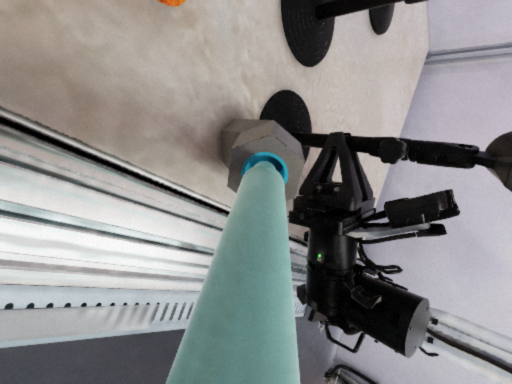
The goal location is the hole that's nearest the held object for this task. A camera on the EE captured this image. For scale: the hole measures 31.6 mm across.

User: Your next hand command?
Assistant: Shift the held object 3.8 mm further from the camera. Then slide it straight in.
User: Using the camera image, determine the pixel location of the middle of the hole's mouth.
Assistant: (264, 174)
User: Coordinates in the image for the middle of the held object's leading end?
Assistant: (264, 170)
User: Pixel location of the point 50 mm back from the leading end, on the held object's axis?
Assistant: (260, 201)
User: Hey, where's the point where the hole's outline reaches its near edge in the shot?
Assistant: (267, 155)
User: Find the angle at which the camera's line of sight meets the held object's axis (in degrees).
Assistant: 22°
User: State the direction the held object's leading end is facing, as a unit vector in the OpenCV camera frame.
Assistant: [0.08, -0.44, 0.89]
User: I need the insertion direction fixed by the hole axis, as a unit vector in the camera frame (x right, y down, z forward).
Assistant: [0.09, -0.45, 0.89]
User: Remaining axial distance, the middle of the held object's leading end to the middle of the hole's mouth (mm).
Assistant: 1.8 mm
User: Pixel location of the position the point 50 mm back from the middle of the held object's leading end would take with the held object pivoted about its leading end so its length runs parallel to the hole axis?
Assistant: (259, 202)
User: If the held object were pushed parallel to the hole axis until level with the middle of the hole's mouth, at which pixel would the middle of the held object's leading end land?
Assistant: (264, 170)
